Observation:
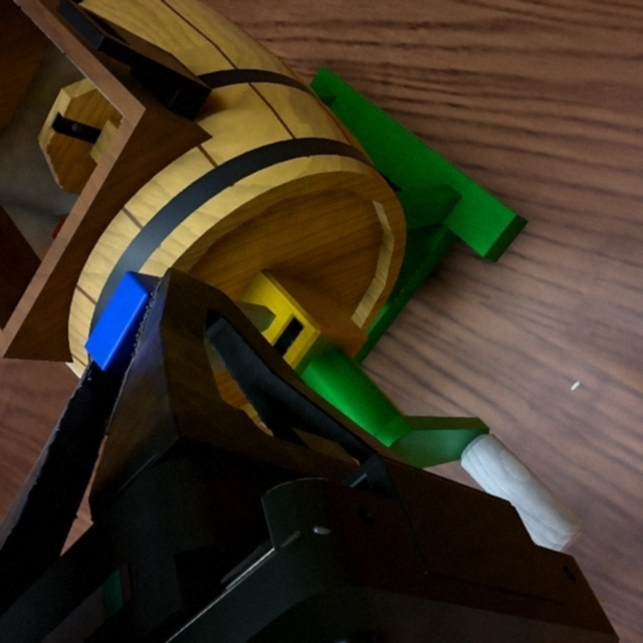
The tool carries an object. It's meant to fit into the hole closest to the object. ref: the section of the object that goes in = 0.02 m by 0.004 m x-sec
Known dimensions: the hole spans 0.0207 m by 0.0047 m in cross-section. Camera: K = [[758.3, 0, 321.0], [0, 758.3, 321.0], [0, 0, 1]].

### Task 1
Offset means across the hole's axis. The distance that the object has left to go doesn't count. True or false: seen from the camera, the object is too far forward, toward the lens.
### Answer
True

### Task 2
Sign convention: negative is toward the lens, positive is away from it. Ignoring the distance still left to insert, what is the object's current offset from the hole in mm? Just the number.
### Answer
-5

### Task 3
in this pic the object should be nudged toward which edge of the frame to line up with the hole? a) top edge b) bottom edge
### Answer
b

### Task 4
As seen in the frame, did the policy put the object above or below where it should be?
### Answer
Above

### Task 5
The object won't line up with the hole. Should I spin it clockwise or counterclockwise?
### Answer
Spin it 3° clockwise.

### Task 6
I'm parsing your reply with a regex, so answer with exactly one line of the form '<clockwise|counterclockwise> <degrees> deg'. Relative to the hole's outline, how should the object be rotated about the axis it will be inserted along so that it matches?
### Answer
clockwise 3 deg

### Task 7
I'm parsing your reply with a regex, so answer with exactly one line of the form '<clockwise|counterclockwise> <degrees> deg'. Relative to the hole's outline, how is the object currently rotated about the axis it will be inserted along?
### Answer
counterclockwise 3 deg
